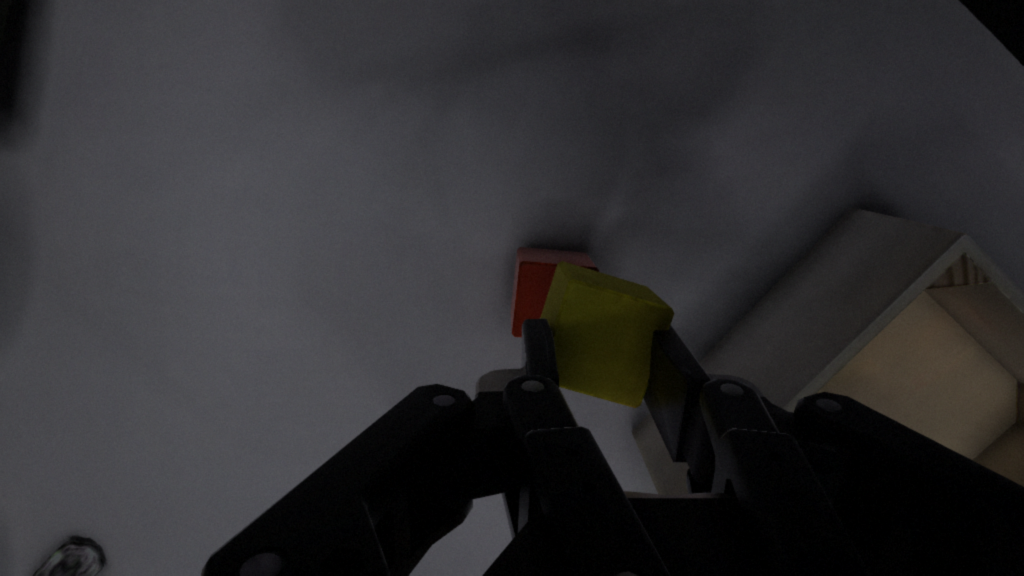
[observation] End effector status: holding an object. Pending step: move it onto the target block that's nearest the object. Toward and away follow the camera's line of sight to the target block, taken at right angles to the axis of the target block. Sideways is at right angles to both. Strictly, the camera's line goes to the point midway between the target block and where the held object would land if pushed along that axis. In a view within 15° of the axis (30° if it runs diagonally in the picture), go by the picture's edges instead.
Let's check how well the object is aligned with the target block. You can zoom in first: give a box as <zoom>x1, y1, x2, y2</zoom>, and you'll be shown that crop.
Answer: <zoom>440, 170, 660, 390</zoom>
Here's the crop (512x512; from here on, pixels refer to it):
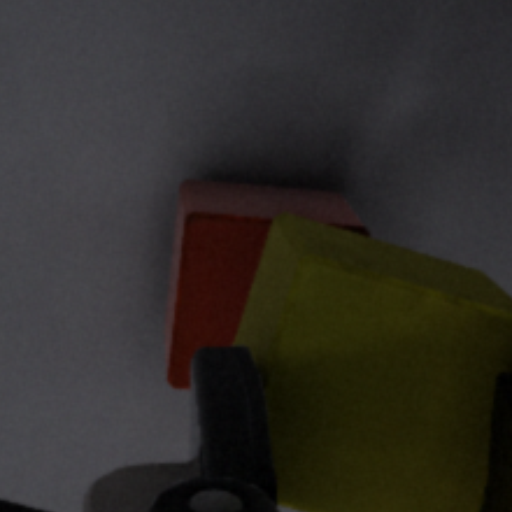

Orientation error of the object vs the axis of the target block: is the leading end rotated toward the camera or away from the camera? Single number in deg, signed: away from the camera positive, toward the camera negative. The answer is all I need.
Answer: 1.2

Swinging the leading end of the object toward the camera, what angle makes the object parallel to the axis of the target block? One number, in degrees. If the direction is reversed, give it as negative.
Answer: 1.2

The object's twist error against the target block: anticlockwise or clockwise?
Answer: The twist error is clockwise.

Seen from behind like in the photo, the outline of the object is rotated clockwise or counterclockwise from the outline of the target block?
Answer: clockwise

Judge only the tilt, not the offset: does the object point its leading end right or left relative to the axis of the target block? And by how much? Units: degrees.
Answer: Left, 1.1°

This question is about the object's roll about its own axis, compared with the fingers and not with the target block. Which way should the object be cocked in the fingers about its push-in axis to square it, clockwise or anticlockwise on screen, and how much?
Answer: anticlockwise, 15.1°

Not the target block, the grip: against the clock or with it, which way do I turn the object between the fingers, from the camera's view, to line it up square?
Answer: against

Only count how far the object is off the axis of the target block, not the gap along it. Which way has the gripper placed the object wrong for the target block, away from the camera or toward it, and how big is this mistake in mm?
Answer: Toward the camera, 0.8 mm.
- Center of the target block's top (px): (267, 309)
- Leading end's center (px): (347, 344)
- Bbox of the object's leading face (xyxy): [208, 208, 489, 473]
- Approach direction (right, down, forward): [-0.02, -0.25, 0.97]
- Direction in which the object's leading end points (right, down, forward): [-0.03, -0.23, 0.97]
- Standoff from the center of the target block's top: 31.2 mm
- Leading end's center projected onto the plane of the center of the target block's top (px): (318, 284)
